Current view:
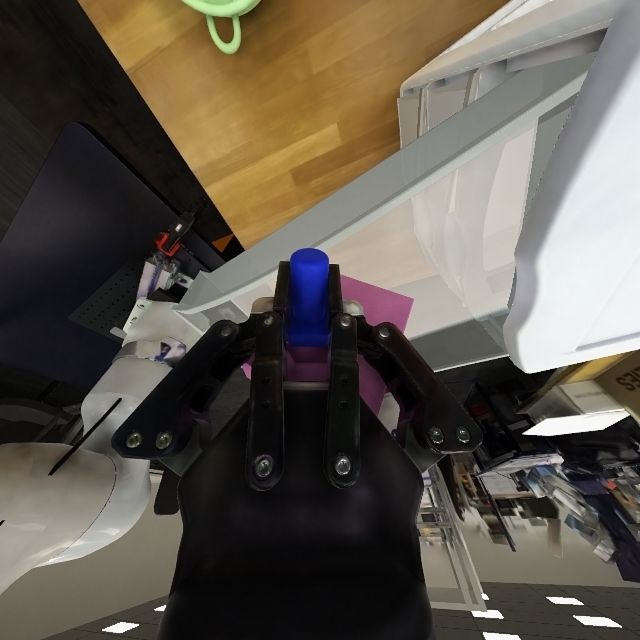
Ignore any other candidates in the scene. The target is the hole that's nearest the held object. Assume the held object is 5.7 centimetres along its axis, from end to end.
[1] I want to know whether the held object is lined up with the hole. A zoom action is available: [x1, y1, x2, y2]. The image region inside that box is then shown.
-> [210, 250, 370, 410]
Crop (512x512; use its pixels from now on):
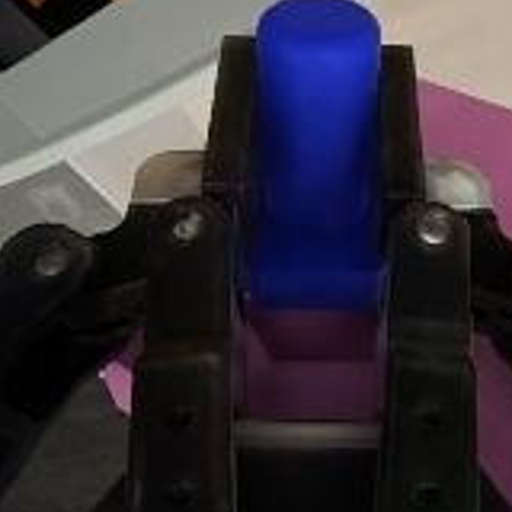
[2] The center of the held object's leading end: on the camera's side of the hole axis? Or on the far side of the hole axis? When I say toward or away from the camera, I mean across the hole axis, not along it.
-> Far side
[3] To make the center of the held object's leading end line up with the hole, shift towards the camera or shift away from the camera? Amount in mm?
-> 10.7 mm towards
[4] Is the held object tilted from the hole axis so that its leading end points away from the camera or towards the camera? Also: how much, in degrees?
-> 0.5 degrees towards
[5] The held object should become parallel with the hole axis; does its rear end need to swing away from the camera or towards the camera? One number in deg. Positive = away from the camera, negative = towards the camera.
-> -0.5
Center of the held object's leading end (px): (316, 238)
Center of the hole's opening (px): (332, 278)
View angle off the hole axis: 39.5 degrees
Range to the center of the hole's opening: 14.5 cm
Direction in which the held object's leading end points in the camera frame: [-0.05, 0.71, 0.71]
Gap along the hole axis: 1.8 mm
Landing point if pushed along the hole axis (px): (316, 243)
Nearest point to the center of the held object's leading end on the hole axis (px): (333, 273)
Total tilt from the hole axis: 0.5 degrees
